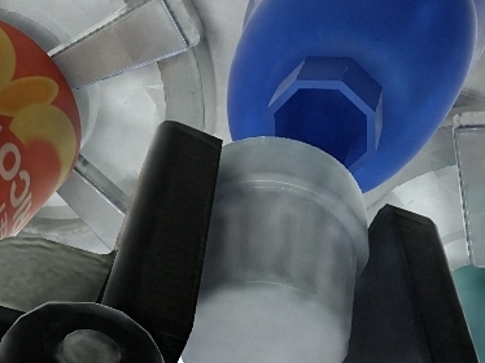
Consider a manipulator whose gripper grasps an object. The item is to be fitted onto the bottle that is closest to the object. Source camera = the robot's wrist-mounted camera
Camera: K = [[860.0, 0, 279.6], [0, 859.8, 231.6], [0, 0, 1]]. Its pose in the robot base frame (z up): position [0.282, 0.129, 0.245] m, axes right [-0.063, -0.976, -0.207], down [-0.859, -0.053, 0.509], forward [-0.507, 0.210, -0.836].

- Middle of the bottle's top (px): (320, 132)
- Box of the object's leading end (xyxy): [176, 134, 366, 287]
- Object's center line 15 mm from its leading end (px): (265, 293)
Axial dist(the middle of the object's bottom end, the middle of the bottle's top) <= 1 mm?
No
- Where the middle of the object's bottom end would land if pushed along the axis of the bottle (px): (317, 108)
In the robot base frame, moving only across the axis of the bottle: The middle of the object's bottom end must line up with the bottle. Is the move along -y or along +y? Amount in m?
0.0002 m -y
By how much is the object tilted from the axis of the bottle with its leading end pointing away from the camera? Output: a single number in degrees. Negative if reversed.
-3
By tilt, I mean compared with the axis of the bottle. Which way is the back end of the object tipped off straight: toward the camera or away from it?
The back end is tipped away from the camera.
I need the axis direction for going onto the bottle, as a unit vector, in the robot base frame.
[0.00, 0.00, -1.00]
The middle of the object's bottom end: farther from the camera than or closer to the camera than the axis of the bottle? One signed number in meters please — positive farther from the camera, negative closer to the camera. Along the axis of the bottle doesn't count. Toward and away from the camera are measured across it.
-0.0037
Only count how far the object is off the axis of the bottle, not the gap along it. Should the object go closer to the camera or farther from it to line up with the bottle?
Farther
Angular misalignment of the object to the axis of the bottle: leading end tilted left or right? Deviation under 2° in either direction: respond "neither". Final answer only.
Left
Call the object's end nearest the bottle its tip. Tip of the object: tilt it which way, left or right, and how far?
11° to the right
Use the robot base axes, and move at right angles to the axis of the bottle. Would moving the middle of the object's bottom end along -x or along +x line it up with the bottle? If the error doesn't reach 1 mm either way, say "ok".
-x
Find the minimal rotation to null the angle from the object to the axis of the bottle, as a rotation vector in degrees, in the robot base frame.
[-9, 7, 0]
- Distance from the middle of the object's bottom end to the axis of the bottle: 0.0041 m
